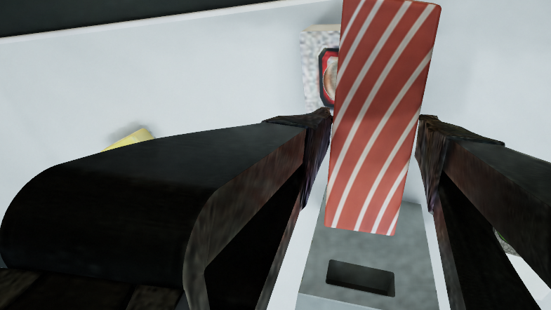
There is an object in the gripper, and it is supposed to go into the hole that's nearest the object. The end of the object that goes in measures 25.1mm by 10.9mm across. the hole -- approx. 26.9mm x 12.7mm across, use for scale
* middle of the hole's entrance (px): (361, 277)
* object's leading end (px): (359, 223)
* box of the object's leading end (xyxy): [323, 209, 394, 237]
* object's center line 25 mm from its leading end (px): (368, 162)
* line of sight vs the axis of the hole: 44 degrees
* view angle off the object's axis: 52 degrees
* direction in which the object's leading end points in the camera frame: [-0.11, 0.89, 0.45]
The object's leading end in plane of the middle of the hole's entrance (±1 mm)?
no
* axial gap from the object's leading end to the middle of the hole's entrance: 24.4 mm
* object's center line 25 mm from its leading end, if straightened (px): (375, 164)
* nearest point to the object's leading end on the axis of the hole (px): (375, 229)
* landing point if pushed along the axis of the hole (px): (346, 271)
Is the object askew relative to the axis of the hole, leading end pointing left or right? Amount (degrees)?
5 degrees right
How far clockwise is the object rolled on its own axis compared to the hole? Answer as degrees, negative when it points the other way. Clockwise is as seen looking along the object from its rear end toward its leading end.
0
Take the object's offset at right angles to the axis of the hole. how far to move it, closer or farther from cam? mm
closer, 1.0 mm
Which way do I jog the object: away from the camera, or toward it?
toward
